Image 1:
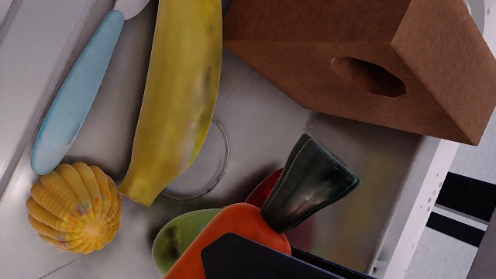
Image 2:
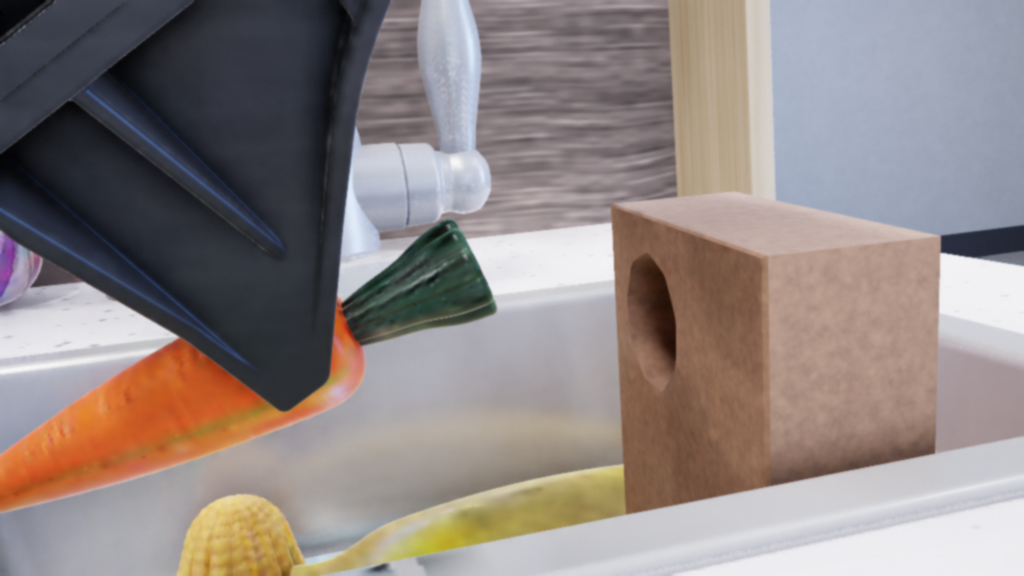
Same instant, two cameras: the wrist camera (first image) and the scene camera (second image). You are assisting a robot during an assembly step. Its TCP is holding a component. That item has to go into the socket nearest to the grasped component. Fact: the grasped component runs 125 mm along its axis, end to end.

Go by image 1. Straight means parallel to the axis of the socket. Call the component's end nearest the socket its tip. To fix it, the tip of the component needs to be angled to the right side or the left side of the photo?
It needs to be angled to the left side.
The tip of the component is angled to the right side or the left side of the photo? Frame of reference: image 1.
It is angled to the right side.
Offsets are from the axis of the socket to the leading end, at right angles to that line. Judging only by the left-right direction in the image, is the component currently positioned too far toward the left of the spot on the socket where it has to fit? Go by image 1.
No
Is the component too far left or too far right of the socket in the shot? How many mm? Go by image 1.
Right, 2 mm
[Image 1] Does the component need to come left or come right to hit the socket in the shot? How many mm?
Left, 2 mm
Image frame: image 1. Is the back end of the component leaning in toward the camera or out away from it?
away
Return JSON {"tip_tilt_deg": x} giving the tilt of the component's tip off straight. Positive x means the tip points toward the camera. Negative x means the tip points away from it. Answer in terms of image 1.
{"tip_tilt_deg": 9}
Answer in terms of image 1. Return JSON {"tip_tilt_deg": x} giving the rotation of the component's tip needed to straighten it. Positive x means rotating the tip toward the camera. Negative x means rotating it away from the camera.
{"tip_tilt_deg": -9}
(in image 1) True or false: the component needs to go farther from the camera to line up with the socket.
True
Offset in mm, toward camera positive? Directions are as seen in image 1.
20 mm
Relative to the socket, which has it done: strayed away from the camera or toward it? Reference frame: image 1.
toward
